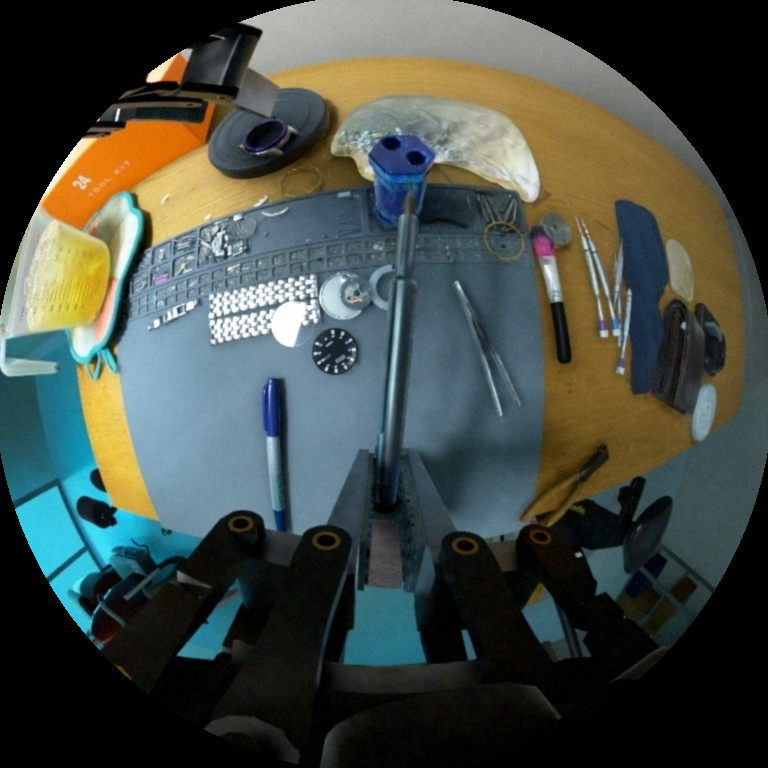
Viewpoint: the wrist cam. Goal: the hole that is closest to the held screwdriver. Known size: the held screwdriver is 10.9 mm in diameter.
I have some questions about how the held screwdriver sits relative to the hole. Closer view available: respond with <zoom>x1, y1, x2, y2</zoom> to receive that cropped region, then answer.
<zoom>330, 420, 460, 550</zoom>
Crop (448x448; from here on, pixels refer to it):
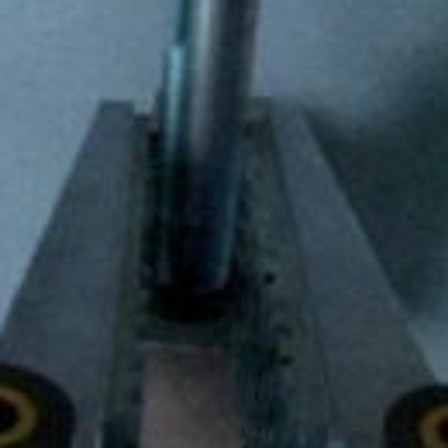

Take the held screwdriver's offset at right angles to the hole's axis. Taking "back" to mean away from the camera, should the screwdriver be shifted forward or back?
forward

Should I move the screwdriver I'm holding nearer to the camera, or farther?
I should move it nearer.

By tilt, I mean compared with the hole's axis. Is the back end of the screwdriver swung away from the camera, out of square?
No

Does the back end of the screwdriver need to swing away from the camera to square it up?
Yes

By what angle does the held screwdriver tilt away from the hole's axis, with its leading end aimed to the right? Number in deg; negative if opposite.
0
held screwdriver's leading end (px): [186, 272]
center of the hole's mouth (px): [185, 293]
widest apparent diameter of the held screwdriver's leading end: 81 px
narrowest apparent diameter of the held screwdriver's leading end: 45 px
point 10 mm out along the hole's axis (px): [191, 231]
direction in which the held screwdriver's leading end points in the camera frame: [-0.08, 0.98, 0.18]
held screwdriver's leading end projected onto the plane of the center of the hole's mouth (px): [185, 286]
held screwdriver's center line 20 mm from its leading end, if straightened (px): [199, 140]
